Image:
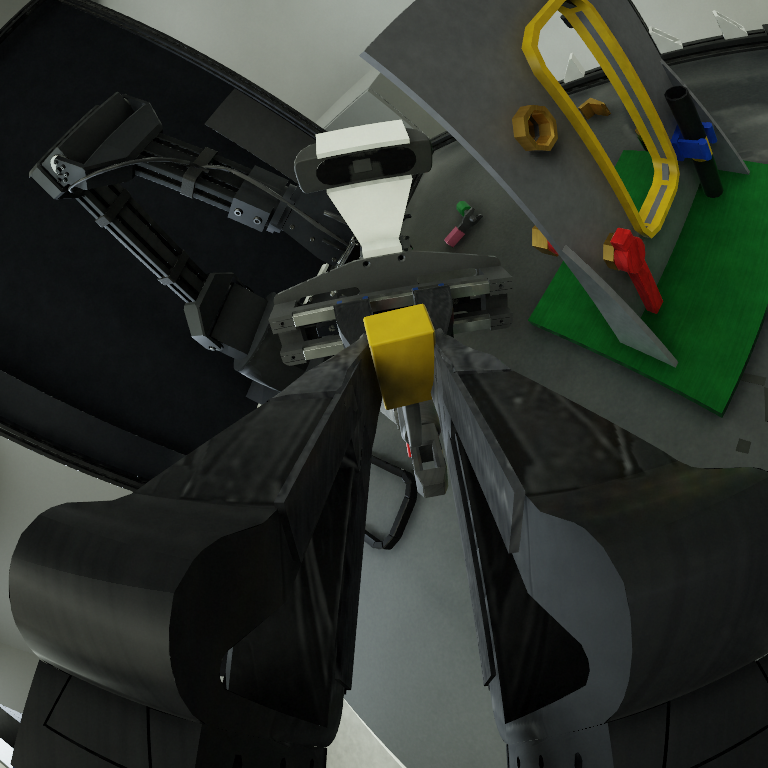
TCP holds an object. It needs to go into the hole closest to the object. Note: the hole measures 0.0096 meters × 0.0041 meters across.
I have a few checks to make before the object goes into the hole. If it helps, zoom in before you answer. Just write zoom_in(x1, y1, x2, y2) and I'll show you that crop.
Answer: zoom_in(300, 310, 490, 500)
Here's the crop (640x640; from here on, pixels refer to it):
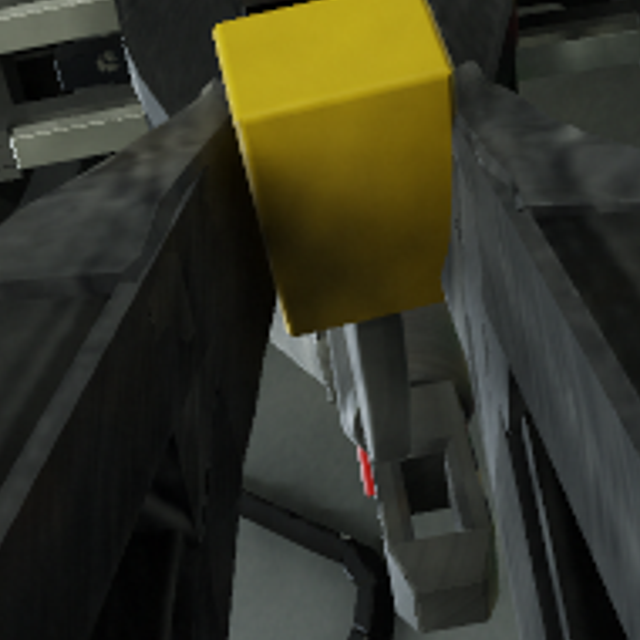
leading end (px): [388, 441]
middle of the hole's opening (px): [429, 487]
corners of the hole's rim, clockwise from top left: [394, 451], [446, 442], [466, 525], [411, 535]
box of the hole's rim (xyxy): [394, 442, 466, 535]
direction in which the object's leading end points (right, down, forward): [0.13, 0.57, 0.81]
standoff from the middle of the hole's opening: 4 mm
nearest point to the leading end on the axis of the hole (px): [425, 457]
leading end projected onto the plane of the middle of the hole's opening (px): [392, 471]
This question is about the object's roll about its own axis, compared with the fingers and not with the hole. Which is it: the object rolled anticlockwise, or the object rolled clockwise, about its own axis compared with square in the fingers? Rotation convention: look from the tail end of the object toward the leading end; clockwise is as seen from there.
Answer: anticlockwise
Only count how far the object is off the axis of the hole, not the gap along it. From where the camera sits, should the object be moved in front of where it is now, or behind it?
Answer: in front
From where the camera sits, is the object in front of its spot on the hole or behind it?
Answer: behind
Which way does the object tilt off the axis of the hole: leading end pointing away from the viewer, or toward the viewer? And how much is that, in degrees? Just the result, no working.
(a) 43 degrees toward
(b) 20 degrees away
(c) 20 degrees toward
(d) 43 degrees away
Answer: b
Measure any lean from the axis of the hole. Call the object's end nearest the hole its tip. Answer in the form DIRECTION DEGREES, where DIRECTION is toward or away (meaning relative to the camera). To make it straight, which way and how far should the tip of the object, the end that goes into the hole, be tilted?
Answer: toward 20
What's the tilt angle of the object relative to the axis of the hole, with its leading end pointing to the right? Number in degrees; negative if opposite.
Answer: -1
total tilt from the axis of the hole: 20 degrees
